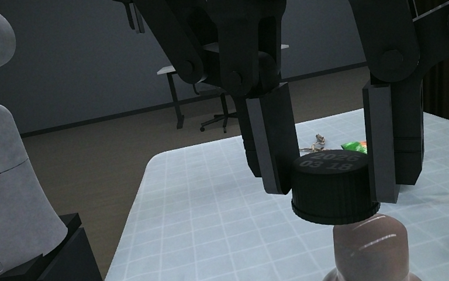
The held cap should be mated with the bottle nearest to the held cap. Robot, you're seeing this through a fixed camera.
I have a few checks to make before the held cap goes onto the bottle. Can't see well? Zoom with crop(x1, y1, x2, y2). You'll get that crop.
crop(189, 21, 449, 281)
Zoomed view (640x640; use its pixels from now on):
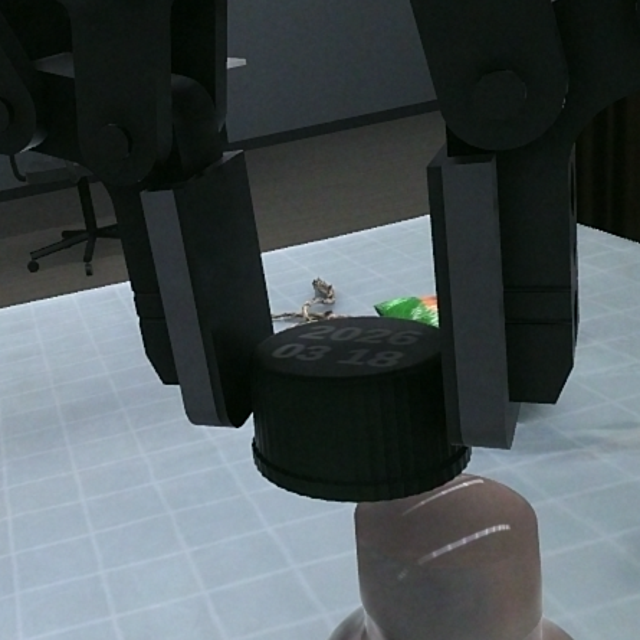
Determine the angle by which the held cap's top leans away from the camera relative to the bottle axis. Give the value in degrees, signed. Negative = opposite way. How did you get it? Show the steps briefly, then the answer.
If it were straight, the held cap would be seen about 60° from end-on
It's seen about 64° from end-on
Its top leans 64 - 60 = 4° further from the camera, so its lower end points nearer to the camera
Answer: 4
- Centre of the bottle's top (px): (442, 515)
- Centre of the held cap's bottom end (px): (358, 451)
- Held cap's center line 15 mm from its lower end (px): (349, 355)
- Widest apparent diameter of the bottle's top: 184 px
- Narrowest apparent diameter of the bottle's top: 97 px
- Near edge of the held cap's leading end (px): (358, 504)
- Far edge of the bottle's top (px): (434, 470)
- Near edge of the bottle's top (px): (451, 569)
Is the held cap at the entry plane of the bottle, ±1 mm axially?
No
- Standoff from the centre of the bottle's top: 11.0 mm
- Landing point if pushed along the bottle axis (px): (365, 516)
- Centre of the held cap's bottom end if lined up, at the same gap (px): (436, 449)
